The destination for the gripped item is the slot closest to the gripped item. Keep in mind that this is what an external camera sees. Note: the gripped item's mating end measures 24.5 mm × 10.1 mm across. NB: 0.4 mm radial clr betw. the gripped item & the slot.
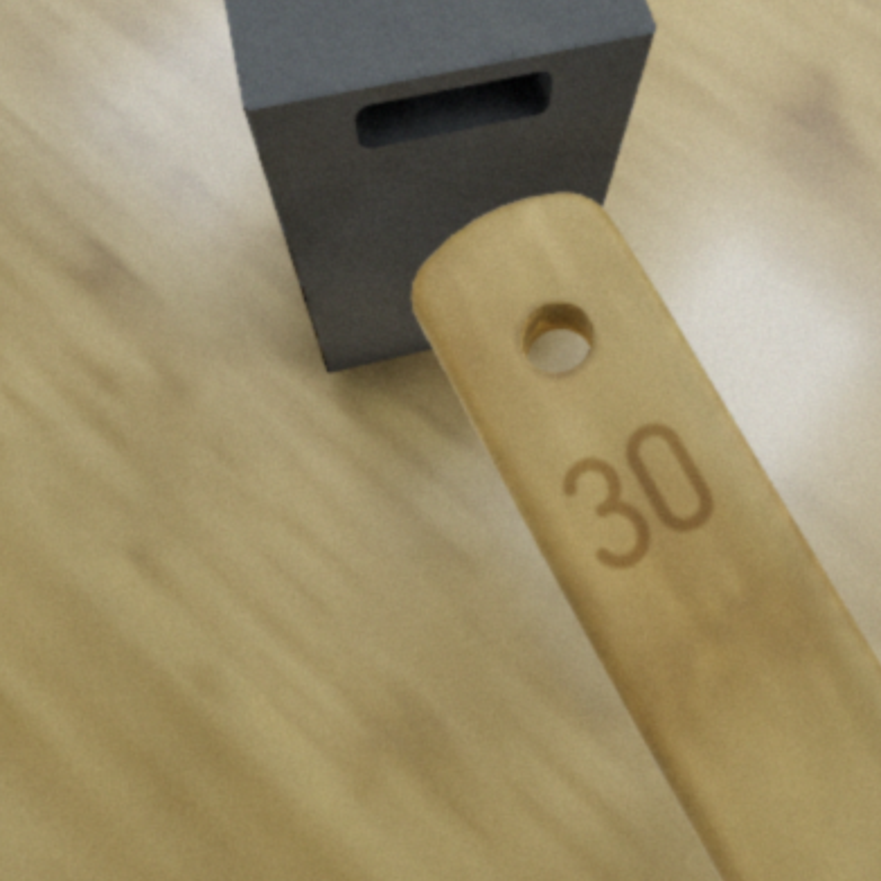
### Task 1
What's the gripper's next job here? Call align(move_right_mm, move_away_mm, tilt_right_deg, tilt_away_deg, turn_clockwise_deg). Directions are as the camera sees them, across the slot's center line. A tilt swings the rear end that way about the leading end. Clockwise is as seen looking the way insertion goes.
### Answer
align(-0.1, 4.0, -13, 0, 8)

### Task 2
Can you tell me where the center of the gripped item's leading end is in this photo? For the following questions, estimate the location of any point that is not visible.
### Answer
(487, 224)

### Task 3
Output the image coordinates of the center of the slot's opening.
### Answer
(455, 110)

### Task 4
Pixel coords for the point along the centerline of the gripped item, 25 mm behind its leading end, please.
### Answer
(593, 412)

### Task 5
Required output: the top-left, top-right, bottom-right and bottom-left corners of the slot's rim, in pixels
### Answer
(353, 108), (554, 68), (547, 113), (359, 150)

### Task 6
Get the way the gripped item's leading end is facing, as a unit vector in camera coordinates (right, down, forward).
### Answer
[-0.46, -0.79, 0.40]

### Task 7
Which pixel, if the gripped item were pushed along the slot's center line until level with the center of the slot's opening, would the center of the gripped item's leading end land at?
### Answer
(451, 94)

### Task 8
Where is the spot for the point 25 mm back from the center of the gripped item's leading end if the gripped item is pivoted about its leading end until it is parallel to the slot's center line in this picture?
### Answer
(544, 432)

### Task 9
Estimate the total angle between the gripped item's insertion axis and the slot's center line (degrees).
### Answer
13
